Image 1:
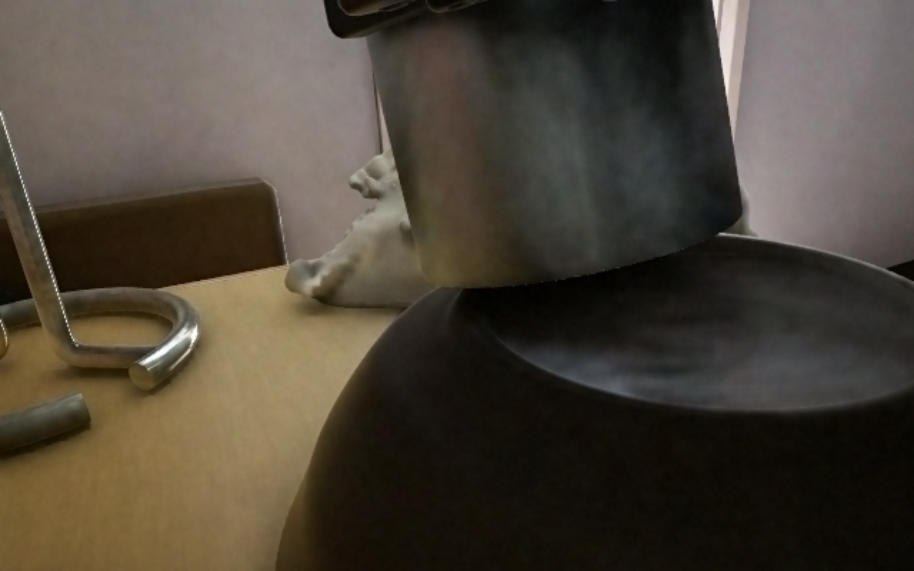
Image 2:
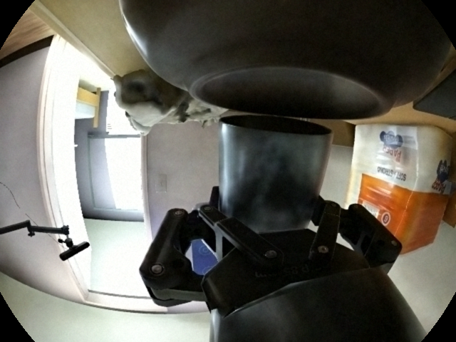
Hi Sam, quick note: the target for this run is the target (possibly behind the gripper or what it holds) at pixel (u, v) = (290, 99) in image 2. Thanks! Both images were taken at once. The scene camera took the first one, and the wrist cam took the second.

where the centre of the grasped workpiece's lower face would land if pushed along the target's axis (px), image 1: x=572, y=274
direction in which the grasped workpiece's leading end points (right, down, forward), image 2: [0.02, -0.91, -0.41]

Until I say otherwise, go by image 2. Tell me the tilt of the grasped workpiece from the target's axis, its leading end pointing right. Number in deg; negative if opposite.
+2
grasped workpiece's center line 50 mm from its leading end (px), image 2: x=269, y=185

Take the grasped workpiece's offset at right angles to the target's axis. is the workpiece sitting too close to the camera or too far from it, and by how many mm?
too far from the camera, 30.7 mm

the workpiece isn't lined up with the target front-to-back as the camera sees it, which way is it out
back, away from the camera
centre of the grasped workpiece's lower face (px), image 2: x=276, y=121
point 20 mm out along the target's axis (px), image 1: x=693, y=220
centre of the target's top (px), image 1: x=685, y=304
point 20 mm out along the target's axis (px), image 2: x=288, y=136
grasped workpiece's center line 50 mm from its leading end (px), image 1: x=534, y=41
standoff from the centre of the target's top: 9.5 mm
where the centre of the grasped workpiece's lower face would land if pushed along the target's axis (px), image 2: x=277, y=108
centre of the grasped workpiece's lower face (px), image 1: x=573, y=240

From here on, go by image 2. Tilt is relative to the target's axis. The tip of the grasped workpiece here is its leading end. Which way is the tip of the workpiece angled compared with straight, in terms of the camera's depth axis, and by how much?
Toward the camera, 13°
